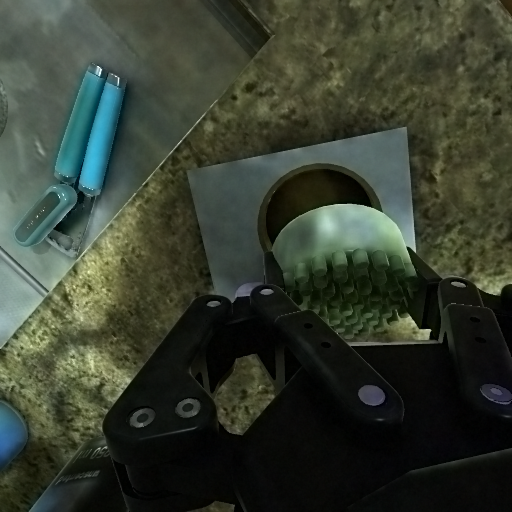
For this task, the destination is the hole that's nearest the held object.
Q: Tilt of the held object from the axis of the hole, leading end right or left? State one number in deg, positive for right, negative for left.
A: -8
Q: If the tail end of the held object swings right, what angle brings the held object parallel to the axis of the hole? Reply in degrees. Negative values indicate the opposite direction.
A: -8
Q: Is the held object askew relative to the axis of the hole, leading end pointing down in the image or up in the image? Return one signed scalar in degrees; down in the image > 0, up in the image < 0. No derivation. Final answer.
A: -34
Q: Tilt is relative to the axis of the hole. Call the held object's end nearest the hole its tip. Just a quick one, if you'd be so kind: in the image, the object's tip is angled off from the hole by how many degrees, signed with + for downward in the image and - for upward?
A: -34°
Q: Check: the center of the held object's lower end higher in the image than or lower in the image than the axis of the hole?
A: lower
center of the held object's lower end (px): (333, 246)
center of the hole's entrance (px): (318, 227)
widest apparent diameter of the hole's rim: 116 px
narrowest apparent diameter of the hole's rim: 111 px
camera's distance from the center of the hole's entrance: 19.7 cm
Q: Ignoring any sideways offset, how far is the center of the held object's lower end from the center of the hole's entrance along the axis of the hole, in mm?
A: Can't tell exactly from nearly end-on: about 16 to 37 mm. A side view would settle it.
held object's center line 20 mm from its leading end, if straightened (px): (336, 258)
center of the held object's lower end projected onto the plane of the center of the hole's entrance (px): (330, 235)
